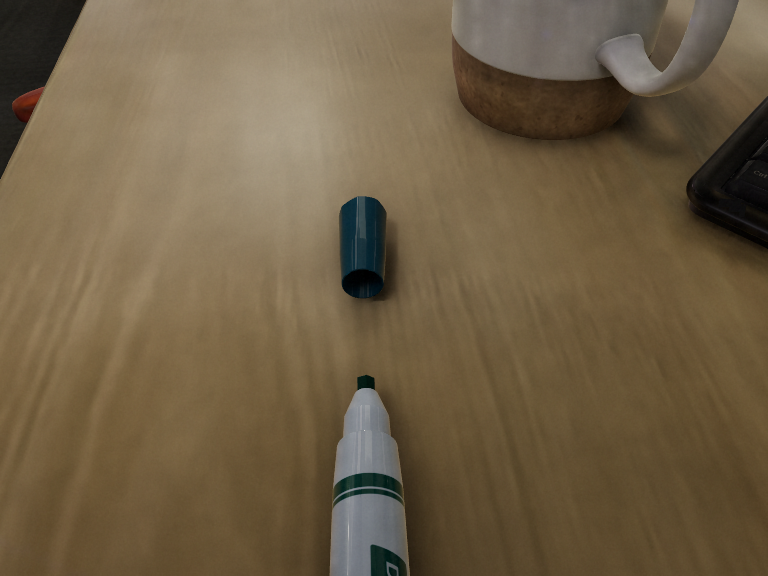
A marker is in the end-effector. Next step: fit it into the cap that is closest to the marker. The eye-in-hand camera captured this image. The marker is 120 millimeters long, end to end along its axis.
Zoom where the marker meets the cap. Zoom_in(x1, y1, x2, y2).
zoom_in(230, 190, 530, 490)
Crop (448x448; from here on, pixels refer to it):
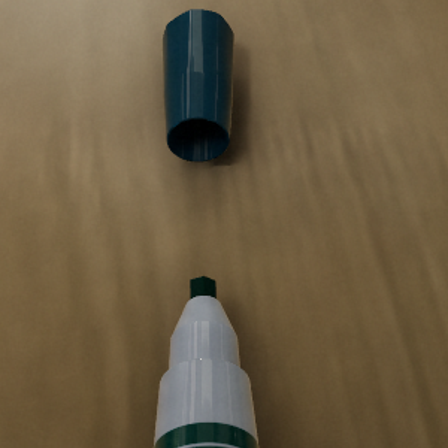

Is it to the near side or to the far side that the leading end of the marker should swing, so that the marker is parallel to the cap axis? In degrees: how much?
near side, 3°

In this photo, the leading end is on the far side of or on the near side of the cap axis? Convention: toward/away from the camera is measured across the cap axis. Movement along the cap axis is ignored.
near side

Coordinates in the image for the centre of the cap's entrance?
(198, 140)

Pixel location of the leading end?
(200, 277)

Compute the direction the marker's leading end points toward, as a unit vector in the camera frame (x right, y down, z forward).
[-0.03, -0.68, 0.73]

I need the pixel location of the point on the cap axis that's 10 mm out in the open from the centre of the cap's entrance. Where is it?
(198, 173)

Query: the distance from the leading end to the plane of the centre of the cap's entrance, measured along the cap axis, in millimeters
39.8 mm

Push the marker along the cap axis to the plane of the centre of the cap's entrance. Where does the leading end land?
(199, 130)

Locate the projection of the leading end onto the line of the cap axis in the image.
(198, 287)

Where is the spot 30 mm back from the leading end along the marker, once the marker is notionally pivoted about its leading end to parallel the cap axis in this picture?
(200, 419)

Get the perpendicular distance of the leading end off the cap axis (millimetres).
3.1 mm
